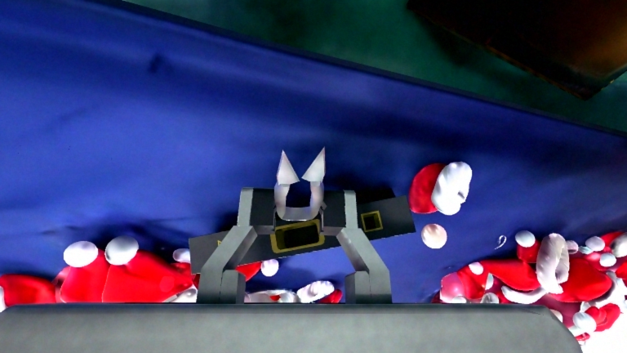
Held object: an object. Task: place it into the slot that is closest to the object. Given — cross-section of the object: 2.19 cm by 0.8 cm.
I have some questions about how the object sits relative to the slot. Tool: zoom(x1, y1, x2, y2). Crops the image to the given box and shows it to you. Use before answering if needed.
zoom(220, 150, 350, 280)
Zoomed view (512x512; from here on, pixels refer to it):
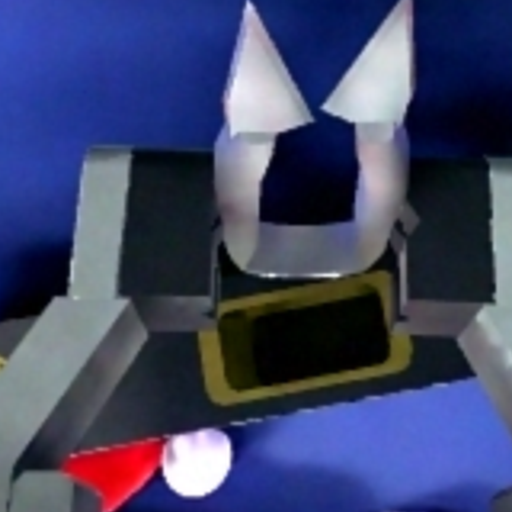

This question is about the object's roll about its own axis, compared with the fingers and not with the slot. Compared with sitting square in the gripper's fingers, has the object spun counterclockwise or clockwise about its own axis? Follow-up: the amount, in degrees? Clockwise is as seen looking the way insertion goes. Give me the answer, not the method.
2° counterclockwise

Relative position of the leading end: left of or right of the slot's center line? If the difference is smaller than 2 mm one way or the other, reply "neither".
neither

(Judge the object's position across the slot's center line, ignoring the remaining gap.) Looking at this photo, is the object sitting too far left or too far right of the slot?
It's sitting too far right.

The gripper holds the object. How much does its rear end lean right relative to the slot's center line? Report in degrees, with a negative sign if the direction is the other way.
11

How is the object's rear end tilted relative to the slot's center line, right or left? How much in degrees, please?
11° right

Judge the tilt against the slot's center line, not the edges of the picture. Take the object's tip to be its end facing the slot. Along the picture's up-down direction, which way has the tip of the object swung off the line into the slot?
Downward

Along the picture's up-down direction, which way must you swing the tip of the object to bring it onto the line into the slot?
Upward

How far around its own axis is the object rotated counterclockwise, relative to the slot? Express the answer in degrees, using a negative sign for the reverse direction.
-9

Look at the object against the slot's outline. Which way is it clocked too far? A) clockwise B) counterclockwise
A

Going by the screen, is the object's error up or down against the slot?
The error is up on the screen.

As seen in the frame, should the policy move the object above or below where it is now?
Below

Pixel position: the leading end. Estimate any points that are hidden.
(303, 252)

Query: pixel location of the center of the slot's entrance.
(303, 337)

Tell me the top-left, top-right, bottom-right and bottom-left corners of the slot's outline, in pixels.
(215, 313), (378, 281), (393, 362), (227, 394)

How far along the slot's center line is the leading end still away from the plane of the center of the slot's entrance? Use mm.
Hard to tell from nearly end-on: probably 0 to 15 mm. A side view would settle it.

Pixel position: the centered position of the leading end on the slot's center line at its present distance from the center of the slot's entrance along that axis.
(297, 337)

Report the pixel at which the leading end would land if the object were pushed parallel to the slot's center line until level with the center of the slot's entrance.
(309, 254)

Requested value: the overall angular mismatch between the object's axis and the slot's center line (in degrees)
12
